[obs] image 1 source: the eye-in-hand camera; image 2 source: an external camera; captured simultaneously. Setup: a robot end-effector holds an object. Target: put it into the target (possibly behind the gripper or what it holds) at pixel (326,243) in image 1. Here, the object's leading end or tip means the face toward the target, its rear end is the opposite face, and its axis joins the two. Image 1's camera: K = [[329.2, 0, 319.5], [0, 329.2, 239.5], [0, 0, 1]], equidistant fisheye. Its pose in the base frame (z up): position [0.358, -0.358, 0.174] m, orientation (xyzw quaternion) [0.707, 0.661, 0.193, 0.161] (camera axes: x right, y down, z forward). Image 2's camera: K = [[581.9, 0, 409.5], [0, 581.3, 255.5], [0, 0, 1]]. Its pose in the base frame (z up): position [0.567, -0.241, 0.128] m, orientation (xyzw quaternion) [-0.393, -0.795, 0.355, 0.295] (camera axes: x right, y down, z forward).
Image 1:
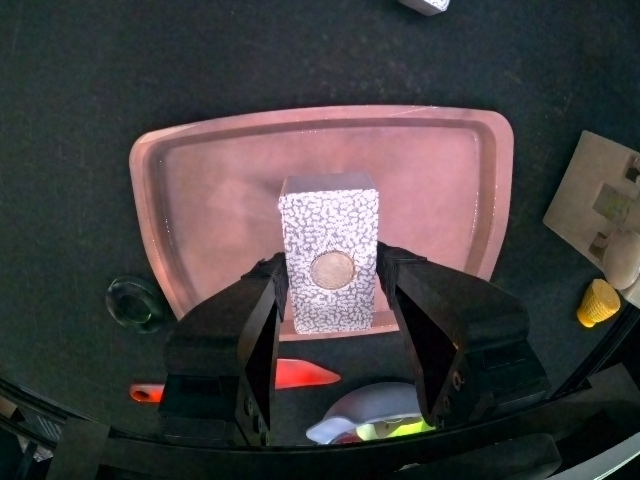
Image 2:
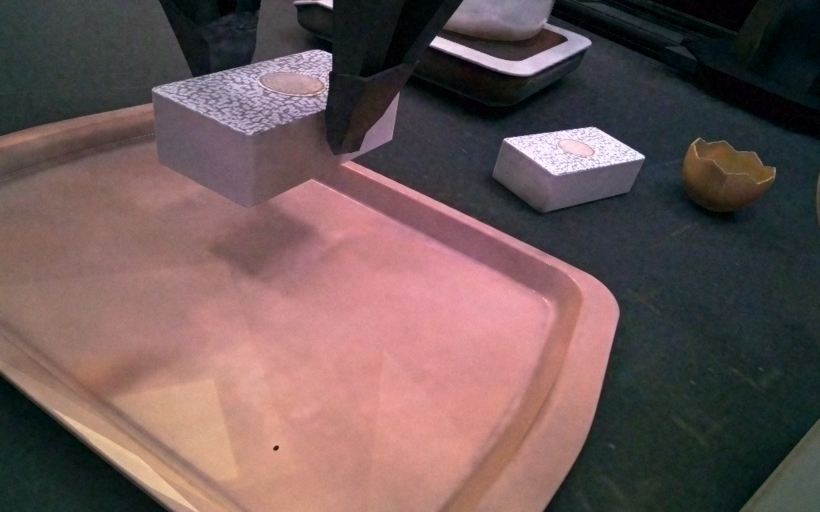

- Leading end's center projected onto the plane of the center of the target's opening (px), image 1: (324, 217)
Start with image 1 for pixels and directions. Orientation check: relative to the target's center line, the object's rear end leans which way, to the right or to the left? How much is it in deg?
2° left
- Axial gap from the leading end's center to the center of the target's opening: 31.3 mm
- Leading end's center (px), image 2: (287, 148)
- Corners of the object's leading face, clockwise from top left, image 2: (153, 160), (314, 105), (395, 139), (248, 210)
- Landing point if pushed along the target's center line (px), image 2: (281, 229)
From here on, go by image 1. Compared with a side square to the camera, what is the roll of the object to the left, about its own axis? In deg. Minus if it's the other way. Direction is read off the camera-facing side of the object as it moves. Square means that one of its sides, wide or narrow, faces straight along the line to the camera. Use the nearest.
-4
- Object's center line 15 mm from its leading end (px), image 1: (331, 264)
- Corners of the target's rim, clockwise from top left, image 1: (129, 147), (501, 124), (467, 311), (188, 335)
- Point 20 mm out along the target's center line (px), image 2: (250, 196)
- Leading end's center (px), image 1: (329, 246)
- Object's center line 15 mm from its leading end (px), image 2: (289, 103)
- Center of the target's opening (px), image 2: (248, 248)
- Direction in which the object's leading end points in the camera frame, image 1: [-0.03, -0.48, 0.87]
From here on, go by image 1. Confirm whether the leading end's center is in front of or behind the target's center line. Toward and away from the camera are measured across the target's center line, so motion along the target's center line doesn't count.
In front
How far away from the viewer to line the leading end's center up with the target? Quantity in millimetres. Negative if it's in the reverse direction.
+15.7
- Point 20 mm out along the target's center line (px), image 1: (329, 261)
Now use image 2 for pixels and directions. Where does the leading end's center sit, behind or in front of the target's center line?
Behind
